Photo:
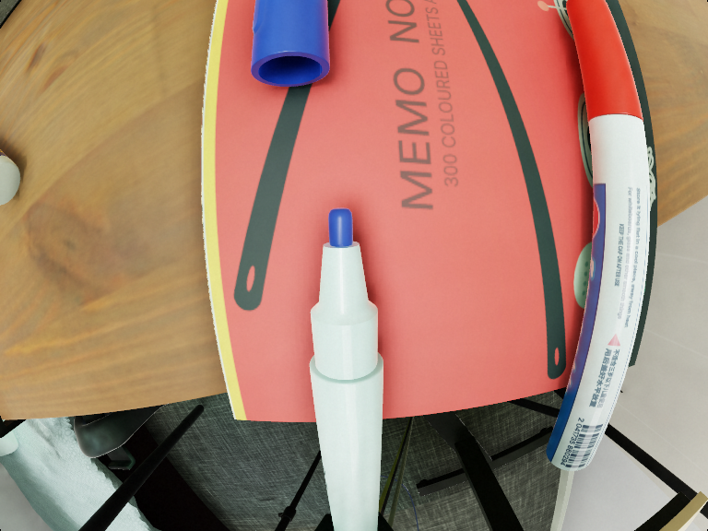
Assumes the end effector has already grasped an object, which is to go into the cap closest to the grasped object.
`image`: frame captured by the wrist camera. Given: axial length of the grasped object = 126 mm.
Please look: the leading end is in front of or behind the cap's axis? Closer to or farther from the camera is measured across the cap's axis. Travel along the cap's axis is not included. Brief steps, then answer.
Leading end at [340, 208], cap at [290, 71]
Gap along the axis ≈ 27.6 mm
Pushed straight in, it lands at [334, 57]
Its miss has a component of 12.6 px toward the viewer
Scale that way ≈ 2.48 px/mm
Offset = 12.6 / 2.48 = 5.1 mm
Answer: In front

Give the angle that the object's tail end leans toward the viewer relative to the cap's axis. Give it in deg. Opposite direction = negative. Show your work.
If it were straight, the object would be seen about 88° from end-on
It's seen about 95° from end-on
Its tail end leans 95 - 88 = 7° away from the viewer, so its leading end points toward the viewer
Answer: -7

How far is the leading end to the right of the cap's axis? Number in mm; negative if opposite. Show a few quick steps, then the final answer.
Leading end at [340, 208], cap at [290, 71]
Gap along the axis ≈ 27.6 mm
Pushed straight in, it lands at [334, 57]
Its miss has a component of 43.9 px to the right
Scale that way ≈ 5.49 px/mm
Offset = 43.9 / 5.49 = 8.0 mm
Answer: 8.0
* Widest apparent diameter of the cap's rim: 64 px
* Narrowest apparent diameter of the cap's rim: 28 px
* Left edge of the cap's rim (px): [258, 73]
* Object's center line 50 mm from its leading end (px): [349, 433]
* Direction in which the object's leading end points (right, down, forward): [-0.03, -0.96, -0.28]
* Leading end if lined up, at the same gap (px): [293, 211]
